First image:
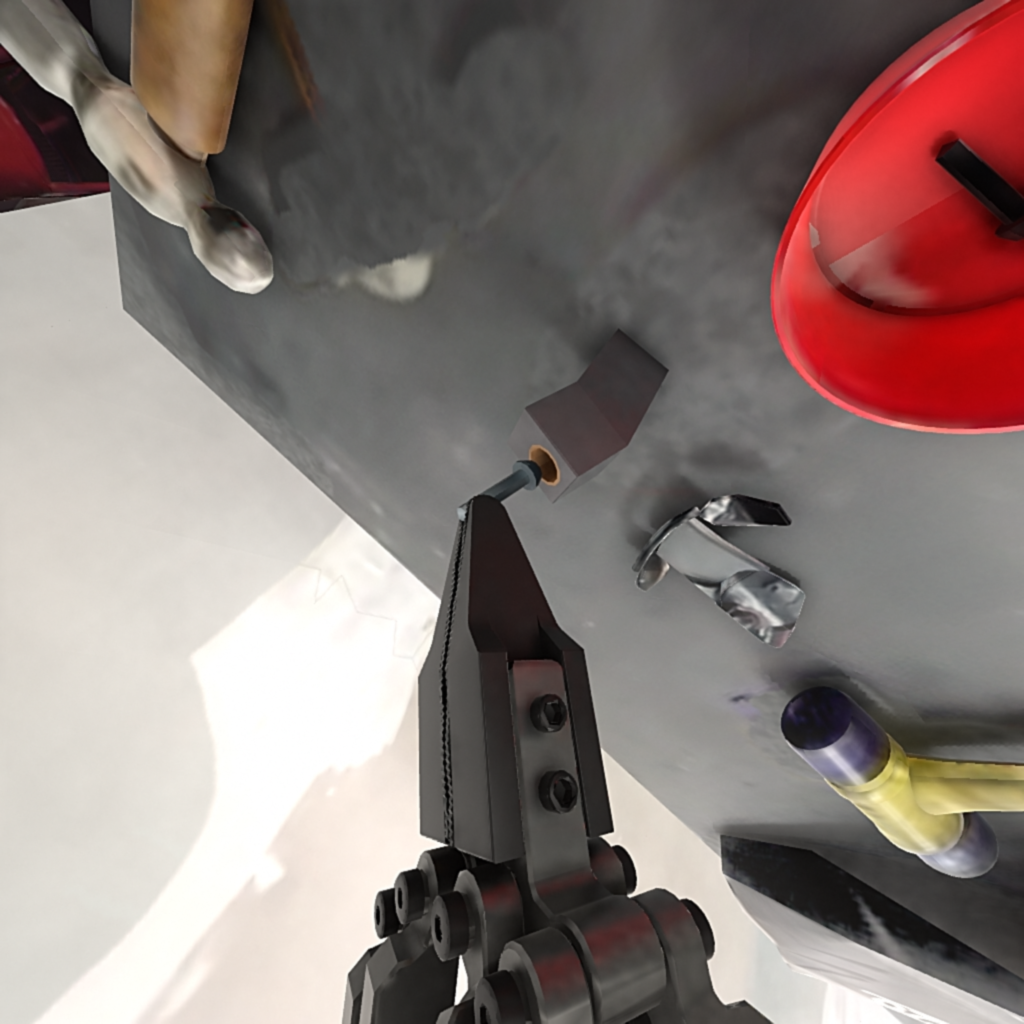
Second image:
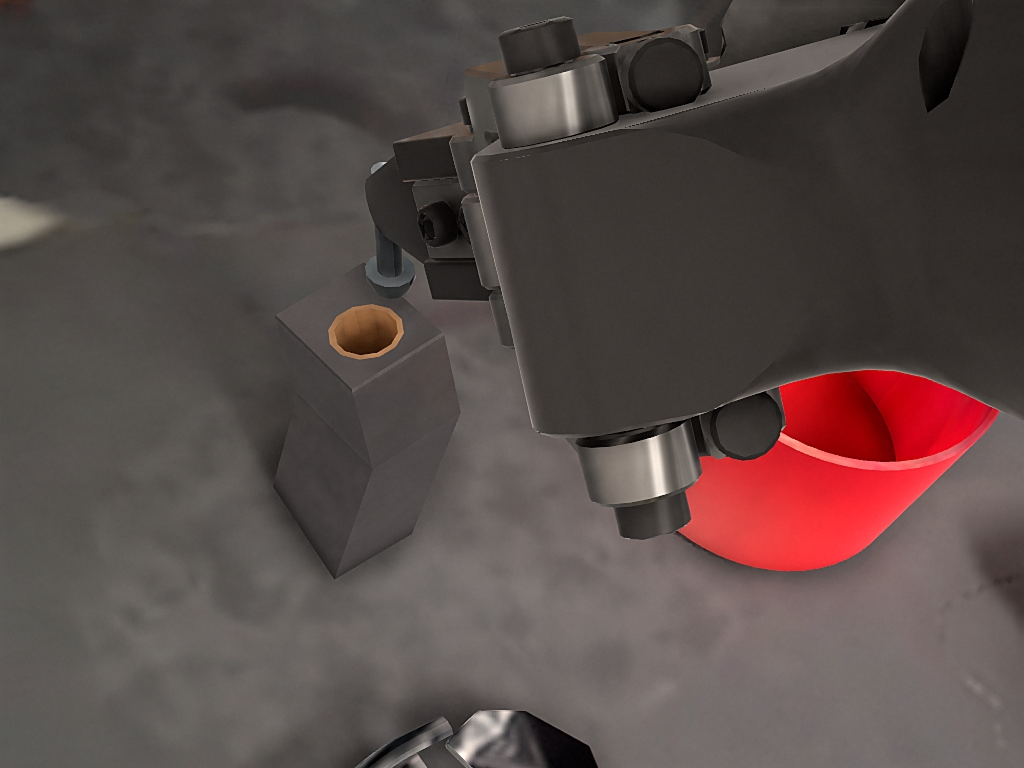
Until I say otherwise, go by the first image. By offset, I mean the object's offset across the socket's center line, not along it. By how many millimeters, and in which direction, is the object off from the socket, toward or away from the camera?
5.3 mm toward the camera

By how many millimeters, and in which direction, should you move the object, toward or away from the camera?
5.3 mm away from the camera

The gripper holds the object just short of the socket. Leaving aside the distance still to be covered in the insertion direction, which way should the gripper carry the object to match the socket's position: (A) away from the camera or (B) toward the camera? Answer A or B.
A

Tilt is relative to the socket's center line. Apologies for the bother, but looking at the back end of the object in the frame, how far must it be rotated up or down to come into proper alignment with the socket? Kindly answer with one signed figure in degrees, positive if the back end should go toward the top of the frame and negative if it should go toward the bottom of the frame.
+2°

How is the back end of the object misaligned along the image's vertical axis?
Tilted down

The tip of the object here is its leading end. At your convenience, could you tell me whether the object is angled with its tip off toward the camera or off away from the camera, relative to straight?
Away

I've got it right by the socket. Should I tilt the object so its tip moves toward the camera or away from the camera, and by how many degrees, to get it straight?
Tip toward the camera, 7°
